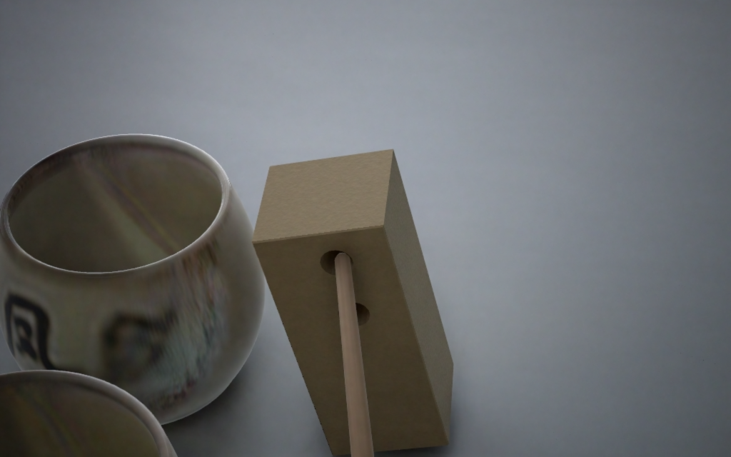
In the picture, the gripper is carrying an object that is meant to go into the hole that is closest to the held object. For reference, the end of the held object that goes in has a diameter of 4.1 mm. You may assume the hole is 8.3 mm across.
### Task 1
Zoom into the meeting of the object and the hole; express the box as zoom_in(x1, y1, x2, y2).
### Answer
zoom_in(290, 210, 410, 330)
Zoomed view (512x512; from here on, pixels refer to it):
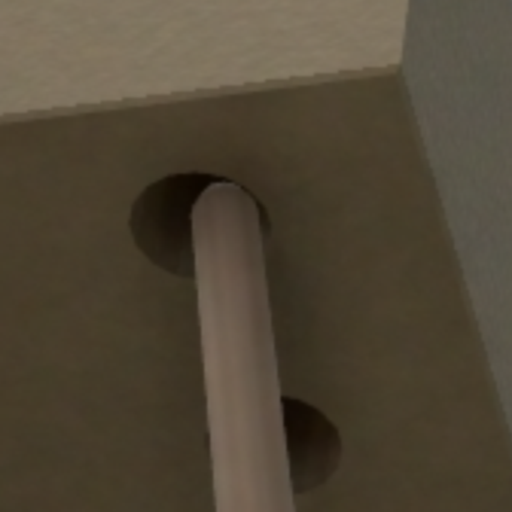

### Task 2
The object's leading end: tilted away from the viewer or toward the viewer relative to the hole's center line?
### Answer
toward

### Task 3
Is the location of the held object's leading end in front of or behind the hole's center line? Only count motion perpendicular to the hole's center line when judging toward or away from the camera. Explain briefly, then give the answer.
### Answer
Leading end at [222, 193], hole at [200, 226]
Gap along the axis ≈ 0.4 mm
Pushed straight in, it lands at [223, 189]
Its miss has a component of 40.4 px toward the viewer
Scale that way ≈ 12.86 px/mm
Offset = 40.4 / 12.86 = 3.1 mm
Final answer: in front

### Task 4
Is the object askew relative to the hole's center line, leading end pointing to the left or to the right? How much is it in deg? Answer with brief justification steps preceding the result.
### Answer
Leading end at [222, 193]
20 mm back along its center line: [248, 447]
If it were straight, that would be at [184, 430]
The difference has a component of 66.0 px to the right
At about 18.07 px/mm, that's 66.0 / 18.07 = 3.7 mm
Its back end leans asin(3.7 / 20) = 11° that way, so its leading end points to the left
Final answer: 11° left
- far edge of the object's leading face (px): [218, 217]
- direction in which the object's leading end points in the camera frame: [-0.08, -0.69, 0.72]
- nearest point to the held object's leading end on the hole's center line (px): [199, 231]
